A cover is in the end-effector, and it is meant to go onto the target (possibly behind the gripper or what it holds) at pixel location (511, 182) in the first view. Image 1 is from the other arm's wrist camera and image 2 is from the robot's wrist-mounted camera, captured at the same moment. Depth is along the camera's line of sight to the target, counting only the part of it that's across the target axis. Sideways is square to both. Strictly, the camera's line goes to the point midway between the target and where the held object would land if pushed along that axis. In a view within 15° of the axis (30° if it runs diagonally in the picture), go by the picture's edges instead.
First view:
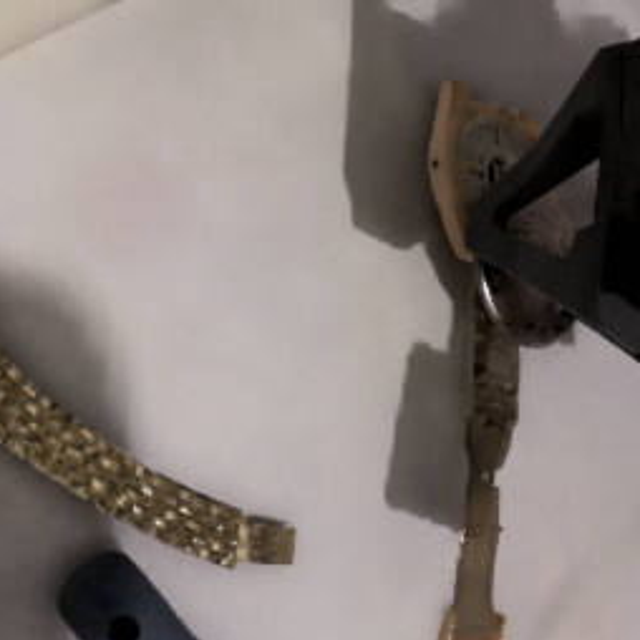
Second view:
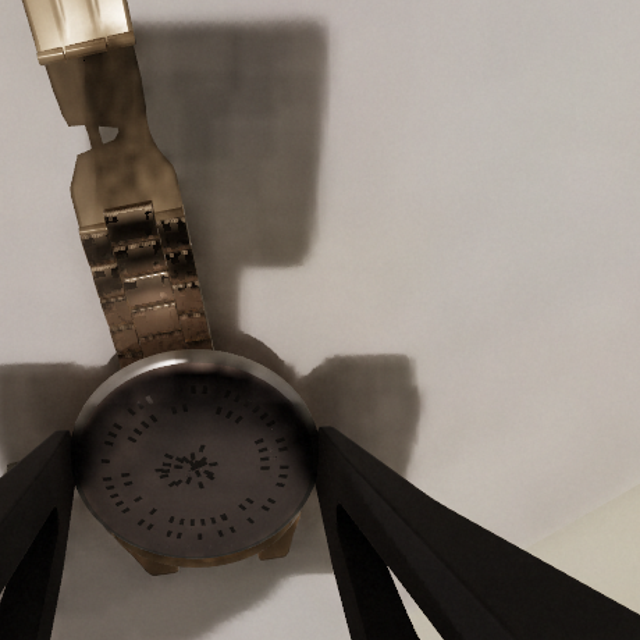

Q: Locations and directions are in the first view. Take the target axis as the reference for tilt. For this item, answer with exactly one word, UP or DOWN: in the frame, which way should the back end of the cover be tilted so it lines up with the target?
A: UP

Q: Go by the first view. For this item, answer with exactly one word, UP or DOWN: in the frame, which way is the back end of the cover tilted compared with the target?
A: DOWN

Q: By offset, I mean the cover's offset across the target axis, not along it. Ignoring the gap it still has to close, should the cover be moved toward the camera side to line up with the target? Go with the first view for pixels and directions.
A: No

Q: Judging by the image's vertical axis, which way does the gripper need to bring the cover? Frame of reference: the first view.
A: Up

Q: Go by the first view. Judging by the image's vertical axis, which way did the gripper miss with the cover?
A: Down

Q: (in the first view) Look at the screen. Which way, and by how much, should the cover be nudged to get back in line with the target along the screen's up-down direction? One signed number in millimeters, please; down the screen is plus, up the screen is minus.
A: -24.5 mm

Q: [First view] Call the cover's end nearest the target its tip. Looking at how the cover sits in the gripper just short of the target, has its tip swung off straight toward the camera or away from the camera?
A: Its tip has swung 3° away from the camera.

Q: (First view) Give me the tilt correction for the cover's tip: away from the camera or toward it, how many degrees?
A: Toward the camera, 3°
